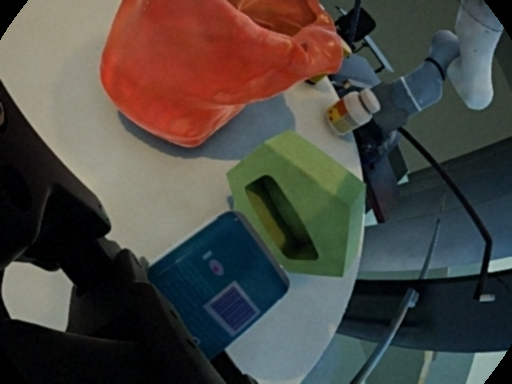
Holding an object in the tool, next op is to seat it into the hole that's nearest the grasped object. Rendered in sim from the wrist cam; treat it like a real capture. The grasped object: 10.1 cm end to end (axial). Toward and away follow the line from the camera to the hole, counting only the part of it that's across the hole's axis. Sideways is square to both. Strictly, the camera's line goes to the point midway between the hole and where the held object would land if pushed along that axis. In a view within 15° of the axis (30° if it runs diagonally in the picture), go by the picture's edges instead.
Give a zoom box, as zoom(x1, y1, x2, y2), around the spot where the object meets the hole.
zoom(80, 114, 350, 384)
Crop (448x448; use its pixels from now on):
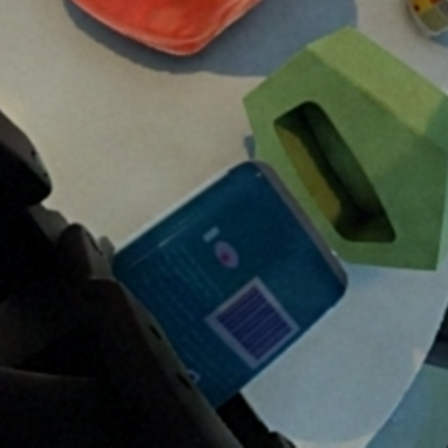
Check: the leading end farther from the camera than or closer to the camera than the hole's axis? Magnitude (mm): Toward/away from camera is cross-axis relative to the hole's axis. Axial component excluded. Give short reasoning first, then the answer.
Leading end at [294, 222], hole at [331, 180]
Gap along the axis ≈ 25.4 mm
Pushed straight in, it lands at [339, 182]
Its miss has a component of 4.7 px closer to the camera
Scale that way ≈ 1.39 px/mm
Offset = 4.7 / 1.39 = 3.4 mm
Answer: 3.4 mm closer
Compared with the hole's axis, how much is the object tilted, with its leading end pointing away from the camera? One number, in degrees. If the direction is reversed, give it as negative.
-6
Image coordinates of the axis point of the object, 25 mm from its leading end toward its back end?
[240, 267]
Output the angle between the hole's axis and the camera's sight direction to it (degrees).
57
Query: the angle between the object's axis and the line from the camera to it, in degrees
72
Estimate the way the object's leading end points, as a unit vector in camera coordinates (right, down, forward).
[0.72, -0.52, 0.46]
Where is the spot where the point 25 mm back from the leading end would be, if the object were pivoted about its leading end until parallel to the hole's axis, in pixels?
[241, 266]
